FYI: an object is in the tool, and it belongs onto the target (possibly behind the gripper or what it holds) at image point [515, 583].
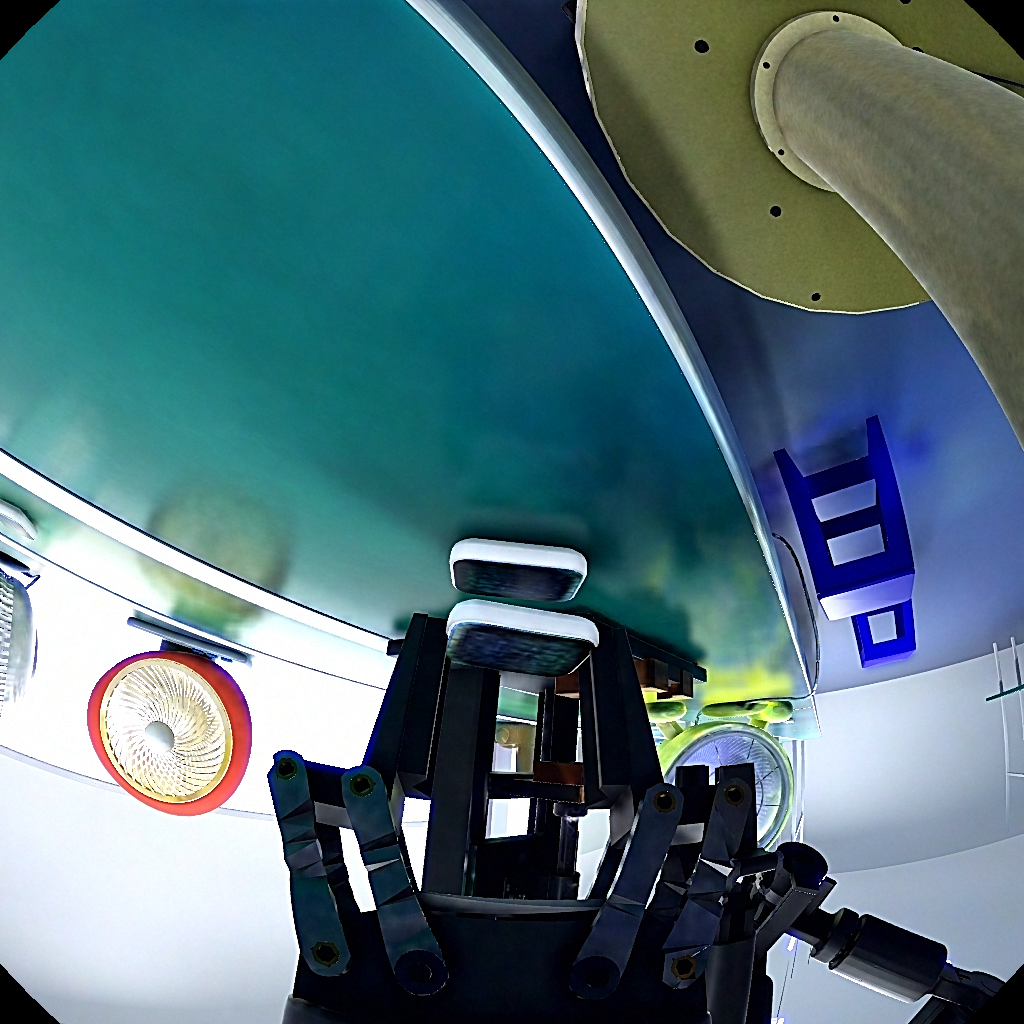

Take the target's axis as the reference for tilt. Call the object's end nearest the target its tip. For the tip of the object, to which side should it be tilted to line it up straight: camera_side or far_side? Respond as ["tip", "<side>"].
["tip", "camera_side"]

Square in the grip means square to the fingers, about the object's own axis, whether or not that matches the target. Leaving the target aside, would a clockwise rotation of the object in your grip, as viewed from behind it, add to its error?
Yes

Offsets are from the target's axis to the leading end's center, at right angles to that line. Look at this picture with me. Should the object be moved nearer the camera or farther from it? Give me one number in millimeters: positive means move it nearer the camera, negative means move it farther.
-7.1 mm

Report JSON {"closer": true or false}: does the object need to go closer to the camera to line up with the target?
{"closer": false}

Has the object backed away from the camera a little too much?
No

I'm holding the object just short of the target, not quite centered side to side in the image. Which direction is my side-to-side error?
Rightward.

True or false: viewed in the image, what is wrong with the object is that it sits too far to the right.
True

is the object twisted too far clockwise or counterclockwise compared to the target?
clockwise

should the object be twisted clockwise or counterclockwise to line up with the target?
counterclockwise

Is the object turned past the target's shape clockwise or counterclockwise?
clockwise
